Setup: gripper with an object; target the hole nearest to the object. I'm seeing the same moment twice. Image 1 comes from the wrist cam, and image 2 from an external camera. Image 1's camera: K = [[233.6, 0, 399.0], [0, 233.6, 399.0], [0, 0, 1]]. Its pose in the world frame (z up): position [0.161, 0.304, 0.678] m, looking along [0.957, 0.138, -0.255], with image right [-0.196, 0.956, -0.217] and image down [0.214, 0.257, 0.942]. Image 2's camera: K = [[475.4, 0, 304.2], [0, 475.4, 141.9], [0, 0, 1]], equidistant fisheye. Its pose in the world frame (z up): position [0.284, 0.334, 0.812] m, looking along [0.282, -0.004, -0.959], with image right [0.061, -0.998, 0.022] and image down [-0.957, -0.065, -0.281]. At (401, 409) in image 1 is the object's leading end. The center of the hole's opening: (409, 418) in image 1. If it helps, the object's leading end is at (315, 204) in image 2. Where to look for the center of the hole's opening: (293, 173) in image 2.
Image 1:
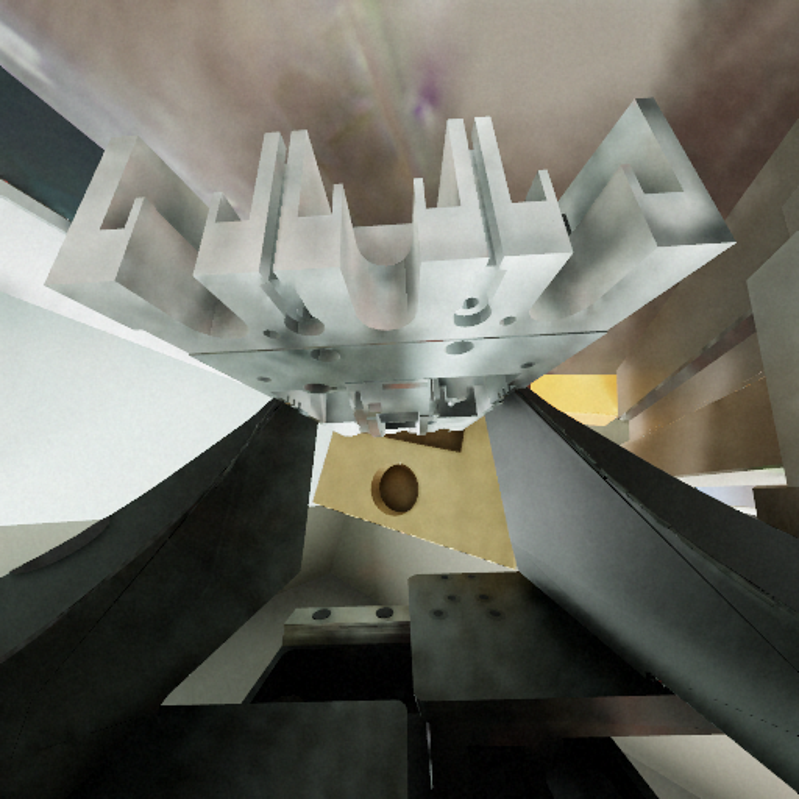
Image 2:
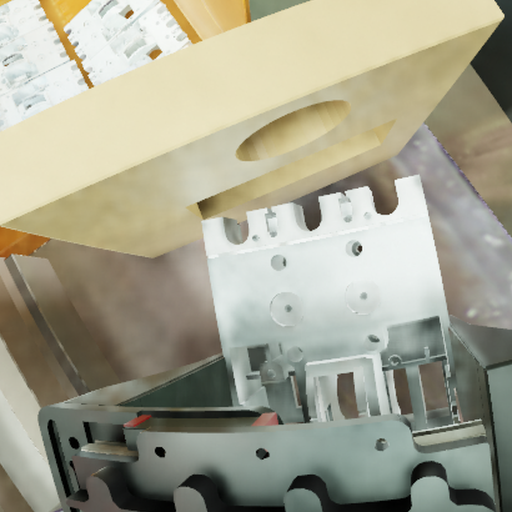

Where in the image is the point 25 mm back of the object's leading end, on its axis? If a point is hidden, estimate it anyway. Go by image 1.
(400, 399)
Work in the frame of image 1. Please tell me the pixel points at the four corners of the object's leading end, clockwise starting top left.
(345, 390), (456, 384), (461, 430), (344, 436)
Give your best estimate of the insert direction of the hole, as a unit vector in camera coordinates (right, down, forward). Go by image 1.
[0.26, 0.31, 0.91]
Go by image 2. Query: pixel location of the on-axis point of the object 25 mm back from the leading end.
(328, 273)
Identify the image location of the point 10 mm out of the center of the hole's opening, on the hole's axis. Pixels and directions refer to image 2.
(305, 198)
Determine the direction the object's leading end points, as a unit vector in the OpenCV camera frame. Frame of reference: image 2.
[-0.17, -0.95, 0.27]
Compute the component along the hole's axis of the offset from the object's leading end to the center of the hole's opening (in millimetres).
13
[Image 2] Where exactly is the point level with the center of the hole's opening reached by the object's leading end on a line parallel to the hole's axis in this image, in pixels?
(300, 171)
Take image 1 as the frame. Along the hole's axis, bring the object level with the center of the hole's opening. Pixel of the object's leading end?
(406, 414)
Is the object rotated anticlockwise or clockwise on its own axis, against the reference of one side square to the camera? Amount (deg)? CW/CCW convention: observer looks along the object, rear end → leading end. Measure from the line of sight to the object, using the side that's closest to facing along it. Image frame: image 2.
11° anticlockwise
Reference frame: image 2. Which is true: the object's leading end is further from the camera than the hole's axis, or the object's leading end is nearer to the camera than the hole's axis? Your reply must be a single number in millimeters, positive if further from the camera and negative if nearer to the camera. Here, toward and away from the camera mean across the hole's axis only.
3
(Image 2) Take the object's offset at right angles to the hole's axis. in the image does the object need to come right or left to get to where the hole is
left
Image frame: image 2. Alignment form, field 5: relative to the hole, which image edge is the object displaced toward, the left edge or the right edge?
Right edge
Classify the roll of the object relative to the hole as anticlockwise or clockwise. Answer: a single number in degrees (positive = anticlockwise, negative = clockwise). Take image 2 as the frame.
15
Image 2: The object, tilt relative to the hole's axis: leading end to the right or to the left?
right
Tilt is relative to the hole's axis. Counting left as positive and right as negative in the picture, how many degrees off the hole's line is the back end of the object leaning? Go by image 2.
14°
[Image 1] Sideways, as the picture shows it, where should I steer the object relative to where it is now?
Further right
